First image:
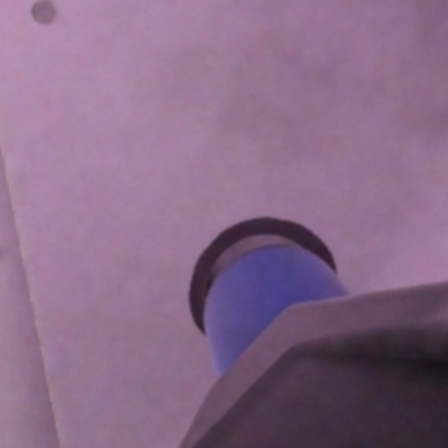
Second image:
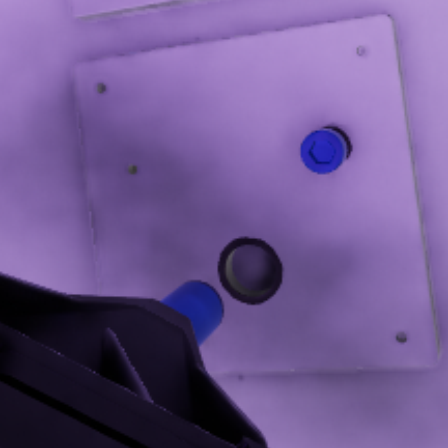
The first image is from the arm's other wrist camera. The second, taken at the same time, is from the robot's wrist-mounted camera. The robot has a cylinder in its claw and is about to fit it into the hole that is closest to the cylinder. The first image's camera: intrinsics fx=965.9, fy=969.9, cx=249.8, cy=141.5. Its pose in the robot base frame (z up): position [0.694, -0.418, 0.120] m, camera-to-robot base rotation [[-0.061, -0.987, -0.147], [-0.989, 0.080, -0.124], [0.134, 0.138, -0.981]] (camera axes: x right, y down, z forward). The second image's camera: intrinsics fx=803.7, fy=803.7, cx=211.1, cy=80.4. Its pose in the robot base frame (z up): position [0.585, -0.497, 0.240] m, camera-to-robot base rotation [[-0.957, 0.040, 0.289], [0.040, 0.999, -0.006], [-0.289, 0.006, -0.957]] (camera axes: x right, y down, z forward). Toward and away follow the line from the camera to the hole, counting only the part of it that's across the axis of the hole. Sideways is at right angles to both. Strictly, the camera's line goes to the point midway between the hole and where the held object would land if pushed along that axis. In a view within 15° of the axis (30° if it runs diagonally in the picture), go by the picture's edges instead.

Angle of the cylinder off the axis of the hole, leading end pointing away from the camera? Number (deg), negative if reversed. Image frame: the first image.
1.2

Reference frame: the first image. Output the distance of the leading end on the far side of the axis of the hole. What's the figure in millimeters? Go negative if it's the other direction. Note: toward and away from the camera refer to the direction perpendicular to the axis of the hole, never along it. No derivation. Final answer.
-8.3

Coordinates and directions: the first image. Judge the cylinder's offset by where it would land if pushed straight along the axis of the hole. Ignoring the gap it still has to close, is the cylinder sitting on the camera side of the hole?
Yes
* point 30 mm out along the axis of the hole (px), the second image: (225, 294)
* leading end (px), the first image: (275, 313)
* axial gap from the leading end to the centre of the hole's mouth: 32.9 mm
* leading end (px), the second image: (197, 307)
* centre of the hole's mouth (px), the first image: (264, 291)
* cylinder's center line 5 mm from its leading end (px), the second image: (192, 312)
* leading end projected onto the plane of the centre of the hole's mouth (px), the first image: (239, 243)
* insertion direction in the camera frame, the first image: [-0.13, -0.14, 0.98]
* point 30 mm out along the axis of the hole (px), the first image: (302, 366)
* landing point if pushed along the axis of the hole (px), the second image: (228, 279)
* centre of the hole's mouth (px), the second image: (250, 270)
